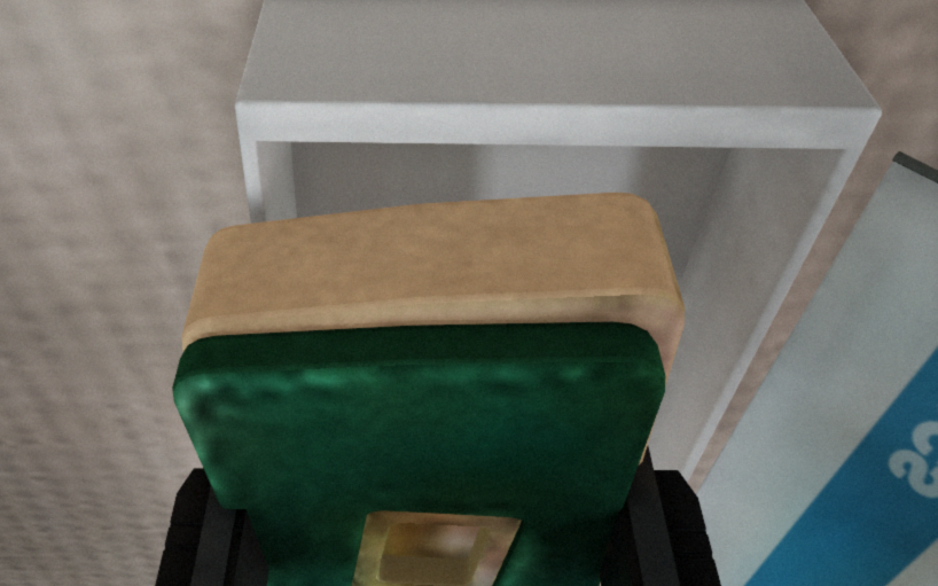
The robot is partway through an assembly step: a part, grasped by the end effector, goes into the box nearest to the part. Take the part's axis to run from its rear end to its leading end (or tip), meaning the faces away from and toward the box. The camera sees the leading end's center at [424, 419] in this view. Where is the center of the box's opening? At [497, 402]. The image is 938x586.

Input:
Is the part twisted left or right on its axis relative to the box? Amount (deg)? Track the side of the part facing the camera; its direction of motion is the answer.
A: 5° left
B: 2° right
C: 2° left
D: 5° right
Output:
A
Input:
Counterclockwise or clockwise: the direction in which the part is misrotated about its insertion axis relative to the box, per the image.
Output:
counterclockwise
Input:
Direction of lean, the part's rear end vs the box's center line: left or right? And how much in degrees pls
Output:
0°
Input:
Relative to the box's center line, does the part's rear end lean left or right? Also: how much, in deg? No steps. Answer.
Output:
0°
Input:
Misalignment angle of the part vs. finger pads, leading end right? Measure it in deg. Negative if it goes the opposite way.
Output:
0
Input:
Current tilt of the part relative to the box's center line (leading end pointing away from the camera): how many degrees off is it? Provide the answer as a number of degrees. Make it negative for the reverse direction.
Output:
-1
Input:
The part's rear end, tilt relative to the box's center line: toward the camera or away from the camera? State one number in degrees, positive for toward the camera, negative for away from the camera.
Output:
-1
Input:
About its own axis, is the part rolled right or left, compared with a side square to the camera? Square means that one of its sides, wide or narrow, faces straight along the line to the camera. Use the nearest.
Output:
Left
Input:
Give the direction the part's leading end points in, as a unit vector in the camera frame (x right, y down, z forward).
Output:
[0.06, -0.74, 0.67]
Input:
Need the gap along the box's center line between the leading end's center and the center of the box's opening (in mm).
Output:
4.7 mm
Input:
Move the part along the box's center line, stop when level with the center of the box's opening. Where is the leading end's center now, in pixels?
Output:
[424, 400]
